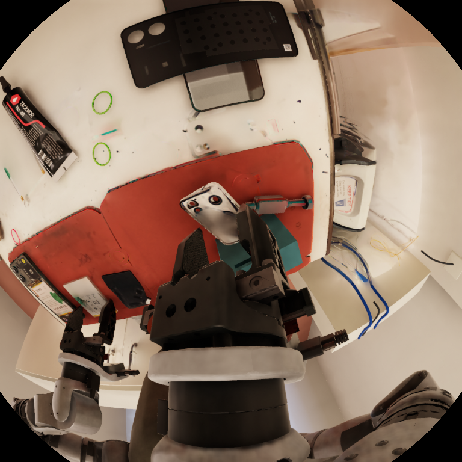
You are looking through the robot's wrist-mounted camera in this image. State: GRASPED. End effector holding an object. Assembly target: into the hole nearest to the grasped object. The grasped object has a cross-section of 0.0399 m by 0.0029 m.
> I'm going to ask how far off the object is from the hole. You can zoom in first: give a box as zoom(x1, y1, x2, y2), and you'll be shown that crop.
zoom(160, 130, 330, 300)
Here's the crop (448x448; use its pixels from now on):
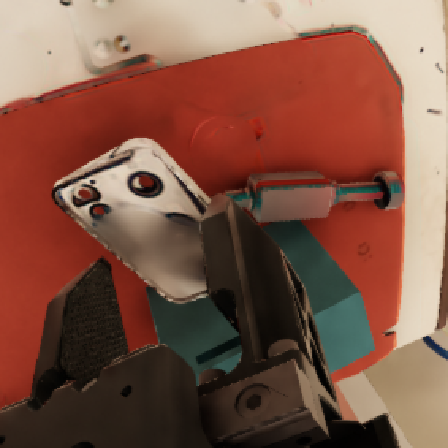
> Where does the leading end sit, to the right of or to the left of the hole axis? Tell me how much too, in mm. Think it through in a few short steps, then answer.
Leading end at (221, 288), hole at (247, 336)
Gap along the axis ≈ 24.9 mm
Pushed straight in, it lands at (246, 336)
Its miss has a component of 1.3 px left
Scale that way ≈ 2.74 px/mm
Offset = 1.3 / 2.74 = 0.5 mm
Final answer: Left, 0.5 mm
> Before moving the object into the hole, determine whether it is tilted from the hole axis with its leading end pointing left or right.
Right
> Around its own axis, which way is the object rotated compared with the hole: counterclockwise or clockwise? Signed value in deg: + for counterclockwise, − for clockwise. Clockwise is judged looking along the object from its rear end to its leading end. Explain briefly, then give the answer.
Across its leading end, its midline runs from (179, 302) to (267, 273)
Matched to the hole, that would run from (180, 319) to (263, 256)
So it's rolled about 26° clockwise
Final answer: -26
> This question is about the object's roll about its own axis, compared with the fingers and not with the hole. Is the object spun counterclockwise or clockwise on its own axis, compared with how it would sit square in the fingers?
Clockwise
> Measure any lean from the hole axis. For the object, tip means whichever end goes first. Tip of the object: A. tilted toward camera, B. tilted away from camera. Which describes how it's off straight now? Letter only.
B
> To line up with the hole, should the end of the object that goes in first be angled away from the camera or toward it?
toward
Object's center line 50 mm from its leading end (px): (121, 192)
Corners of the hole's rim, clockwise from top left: (195, 356), (296, 306), (301, 314), (197, 365)
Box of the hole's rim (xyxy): [195, 306, 301, 365]
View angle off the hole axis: 46 deg
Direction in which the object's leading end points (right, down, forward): [0.60, 0.57, 0.57]
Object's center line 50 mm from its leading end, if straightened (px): (155, 164)
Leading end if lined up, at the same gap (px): (222, 288)
